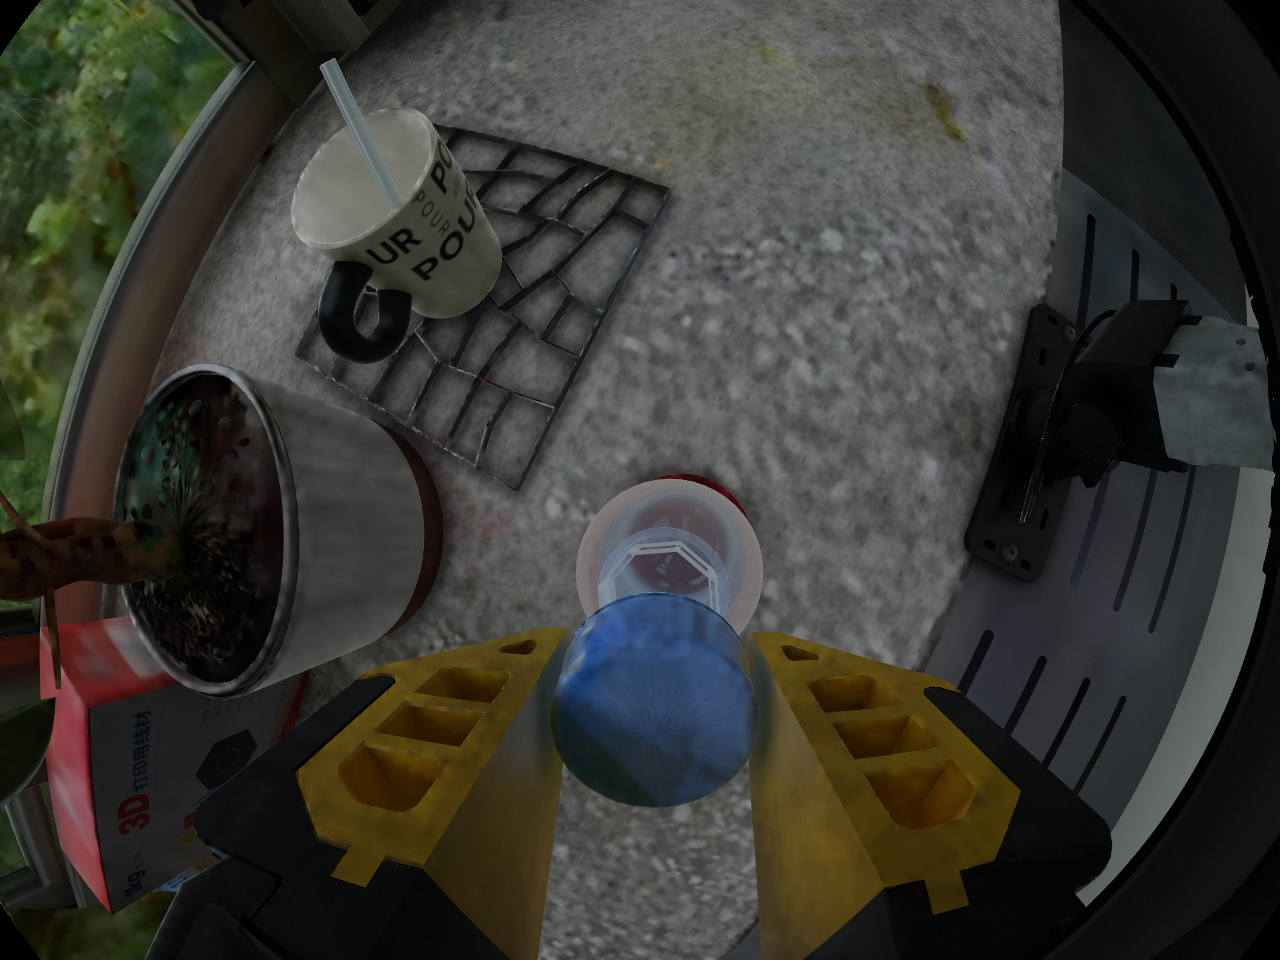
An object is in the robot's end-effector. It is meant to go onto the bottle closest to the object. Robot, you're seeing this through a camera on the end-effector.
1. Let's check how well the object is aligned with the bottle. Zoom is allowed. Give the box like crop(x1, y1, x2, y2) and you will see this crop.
crop(510, 450, 830, 770)
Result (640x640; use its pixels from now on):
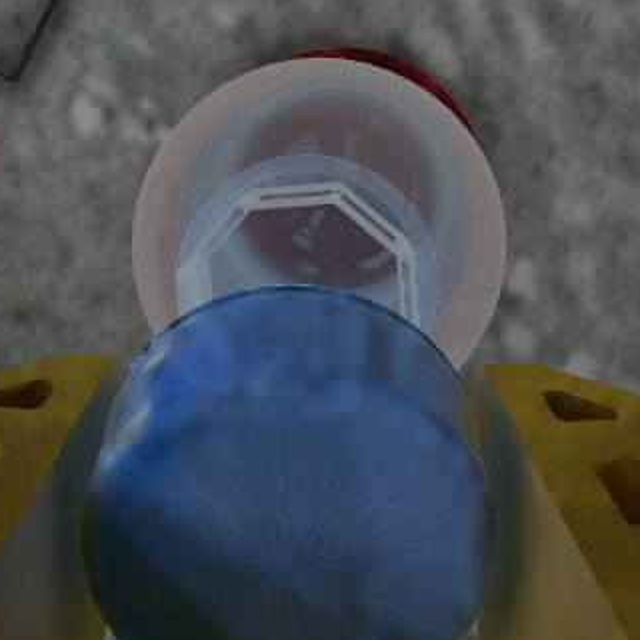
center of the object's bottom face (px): (291, 452)
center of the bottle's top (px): (297, 313)
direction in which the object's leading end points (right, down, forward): [0.04, -0.10, 0.99]
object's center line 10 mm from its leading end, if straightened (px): (283, 489)
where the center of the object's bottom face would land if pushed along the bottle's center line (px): (302, 401)

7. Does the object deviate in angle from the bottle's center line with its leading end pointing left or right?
left

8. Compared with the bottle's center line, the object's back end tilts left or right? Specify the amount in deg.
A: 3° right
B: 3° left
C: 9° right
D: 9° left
A

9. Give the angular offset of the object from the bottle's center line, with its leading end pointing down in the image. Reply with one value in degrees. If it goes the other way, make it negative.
-10

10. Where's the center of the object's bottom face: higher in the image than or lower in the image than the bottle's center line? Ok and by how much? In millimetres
9.5 mm lower

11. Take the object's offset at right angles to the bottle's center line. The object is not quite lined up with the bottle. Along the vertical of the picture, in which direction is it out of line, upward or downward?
Downward
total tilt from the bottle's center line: 10°
